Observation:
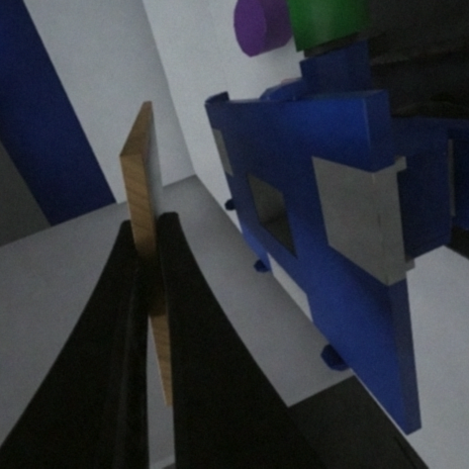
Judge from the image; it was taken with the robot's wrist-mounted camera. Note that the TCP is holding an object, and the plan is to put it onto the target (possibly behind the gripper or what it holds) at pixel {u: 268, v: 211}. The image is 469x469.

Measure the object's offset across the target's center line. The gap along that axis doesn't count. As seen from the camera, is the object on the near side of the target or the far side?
far
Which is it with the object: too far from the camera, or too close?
Too far from the camera, 13 mm.
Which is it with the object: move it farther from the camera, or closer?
Move it closer to the camera, 13 mm.
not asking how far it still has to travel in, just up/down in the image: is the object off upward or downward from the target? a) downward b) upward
b
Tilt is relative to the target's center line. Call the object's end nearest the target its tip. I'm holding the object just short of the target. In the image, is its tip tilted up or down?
Down
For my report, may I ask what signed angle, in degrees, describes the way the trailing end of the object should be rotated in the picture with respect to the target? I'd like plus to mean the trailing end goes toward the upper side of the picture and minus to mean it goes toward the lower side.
-14°
